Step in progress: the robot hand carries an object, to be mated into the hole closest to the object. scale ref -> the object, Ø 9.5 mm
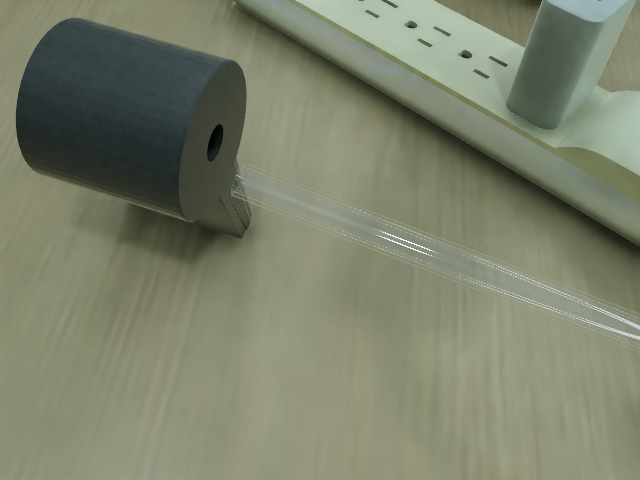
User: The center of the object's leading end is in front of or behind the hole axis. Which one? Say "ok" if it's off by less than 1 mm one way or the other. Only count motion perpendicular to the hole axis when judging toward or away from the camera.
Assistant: In front

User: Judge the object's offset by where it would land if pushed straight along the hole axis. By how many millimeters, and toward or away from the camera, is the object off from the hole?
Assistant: 4.6 mm toward the camera.

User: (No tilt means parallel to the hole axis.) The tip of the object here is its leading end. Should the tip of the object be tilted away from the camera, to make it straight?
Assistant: Yes

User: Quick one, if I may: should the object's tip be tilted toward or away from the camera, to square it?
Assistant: Away

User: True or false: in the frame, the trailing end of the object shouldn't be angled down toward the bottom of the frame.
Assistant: True

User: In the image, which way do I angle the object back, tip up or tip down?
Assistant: Tip down

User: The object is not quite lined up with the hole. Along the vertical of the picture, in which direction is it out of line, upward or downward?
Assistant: Downward

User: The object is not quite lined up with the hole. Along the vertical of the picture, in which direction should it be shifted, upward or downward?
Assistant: Upward

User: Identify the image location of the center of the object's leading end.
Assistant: (237, 178)

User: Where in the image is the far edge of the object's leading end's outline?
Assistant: (240, 179)

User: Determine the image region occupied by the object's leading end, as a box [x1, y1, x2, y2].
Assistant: [230, 162, 244, 195]

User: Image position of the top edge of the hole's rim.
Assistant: (220, 124)

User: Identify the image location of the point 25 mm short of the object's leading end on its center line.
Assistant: (323, 212)

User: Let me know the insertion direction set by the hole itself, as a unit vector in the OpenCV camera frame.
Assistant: [-0.94, -0.29, 0.15]

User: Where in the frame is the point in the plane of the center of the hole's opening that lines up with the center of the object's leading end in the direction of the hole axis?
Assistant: (202, 168)

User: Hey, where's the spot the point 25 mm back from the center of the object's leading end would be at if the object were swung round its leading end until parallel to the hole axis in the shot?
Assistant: (325, 205)
